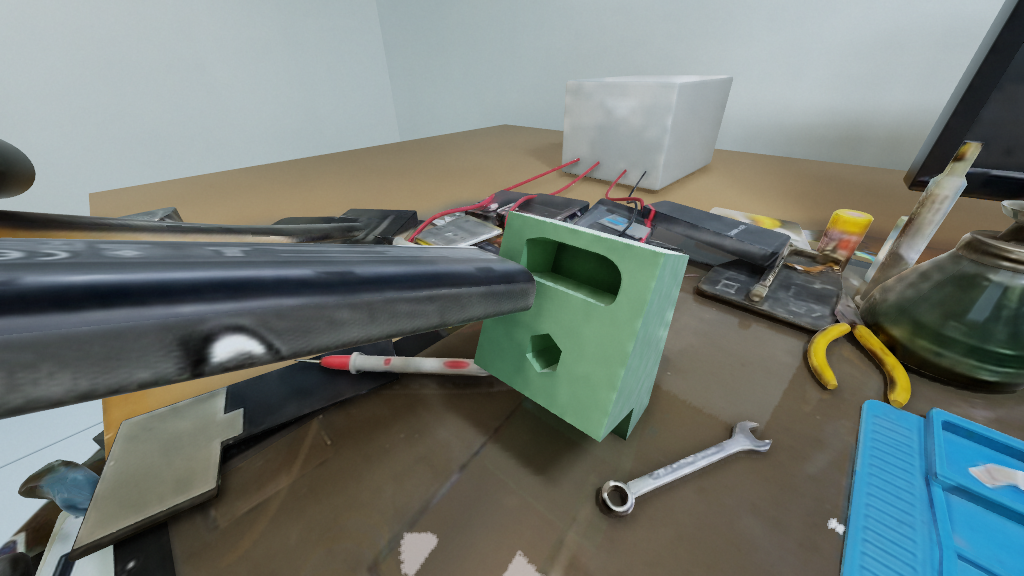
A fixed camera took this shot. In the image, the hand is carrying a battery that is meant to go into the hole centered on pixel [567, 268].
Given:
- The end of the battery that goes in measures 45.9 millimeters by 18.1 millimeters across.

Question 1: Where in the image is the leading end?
[495, 275]
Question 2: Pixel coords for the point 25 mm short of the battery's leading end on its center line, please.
[450, 278]
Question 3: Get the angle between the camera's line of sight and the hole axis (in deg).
27.6 degrees
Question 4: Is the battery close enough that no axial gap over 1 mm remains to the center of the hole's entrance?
no
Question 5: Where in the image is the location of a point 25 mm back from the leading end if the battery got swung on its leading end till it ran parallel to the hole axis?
[453, 277]
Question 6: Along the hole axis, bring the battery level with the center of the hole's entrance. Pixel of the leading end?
[513, 274]
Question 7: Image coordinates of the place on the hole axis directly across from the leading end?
[551, 268]
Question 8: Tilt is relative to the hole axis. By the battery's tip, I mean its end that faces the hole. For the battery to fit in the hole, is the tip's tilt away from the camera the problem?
No
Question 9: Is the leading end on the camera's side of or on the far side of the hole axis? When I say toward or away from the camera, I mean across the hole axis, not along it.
far side
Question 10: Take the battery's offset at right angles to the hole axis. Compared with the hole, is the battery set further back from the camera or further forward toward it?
Further back
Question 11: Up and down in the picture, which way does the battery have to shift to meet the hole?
Up
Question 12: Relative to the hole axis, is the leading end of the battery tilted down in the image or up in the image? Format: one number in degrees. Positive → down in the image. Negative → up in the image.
-1.3
